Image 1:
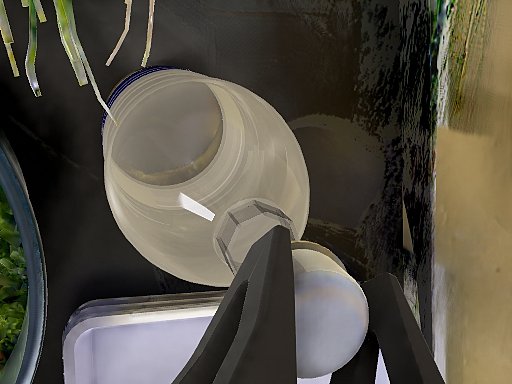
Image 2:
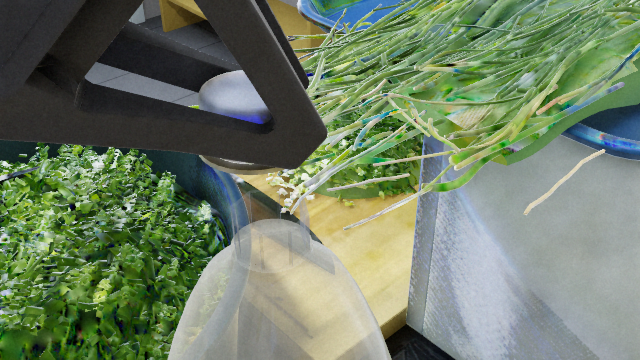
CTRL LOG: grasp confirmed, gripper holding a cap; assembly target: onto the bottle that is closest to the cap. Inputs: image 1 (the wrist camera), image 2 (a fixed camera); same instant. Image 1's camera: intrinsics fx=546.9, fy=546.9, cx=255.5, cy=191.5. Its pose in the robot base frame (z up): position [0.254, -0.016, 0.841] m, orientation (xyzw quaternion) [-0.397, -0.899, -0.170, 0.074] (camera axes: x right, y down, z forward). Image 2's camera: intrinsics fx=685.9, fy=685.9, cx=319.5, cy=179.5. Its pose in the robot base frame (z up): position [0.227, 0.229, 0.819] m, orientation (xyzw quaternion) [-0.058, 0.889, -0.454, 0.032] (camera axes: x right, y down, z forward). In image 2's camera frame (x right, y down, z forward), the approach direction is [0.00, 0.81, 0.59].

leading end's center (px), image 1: x=293, y=297
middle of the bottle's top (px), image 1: x=264, y=250
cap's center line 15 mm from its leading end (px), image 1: x=311, y=320
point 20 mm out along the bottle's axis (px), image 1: x=284, y=274
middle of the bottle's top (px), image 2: x=269, y=210
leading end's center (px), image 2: x=254, y=145
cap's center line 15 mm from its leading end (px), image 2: x=252, y=98
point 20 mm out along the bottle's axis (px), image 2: x=266, y=158
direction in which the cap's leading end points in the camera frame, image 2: [-0.01, 0.85, 0.53]
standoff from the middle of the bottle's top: 26.5 mm
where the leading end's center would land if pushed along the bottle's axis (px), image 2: x=259, y=216
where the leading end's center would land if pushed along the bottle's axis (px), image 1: x=266, y=262

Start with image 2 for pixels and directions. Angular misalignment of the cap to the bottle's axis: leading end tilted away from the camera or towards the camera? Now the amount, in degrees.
towards, 4 degrees

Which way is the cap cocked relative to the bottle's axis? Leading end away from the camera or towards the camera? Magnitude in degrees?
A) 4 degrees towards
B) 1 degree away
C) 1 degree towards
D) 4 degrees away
A

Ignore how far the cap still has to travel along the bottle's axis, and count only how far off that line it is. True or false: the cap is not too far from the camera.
True

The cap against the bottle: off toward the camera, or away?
toward the camera

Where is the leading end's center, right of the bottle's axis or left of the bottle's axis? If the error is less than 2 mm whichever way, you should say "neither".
left
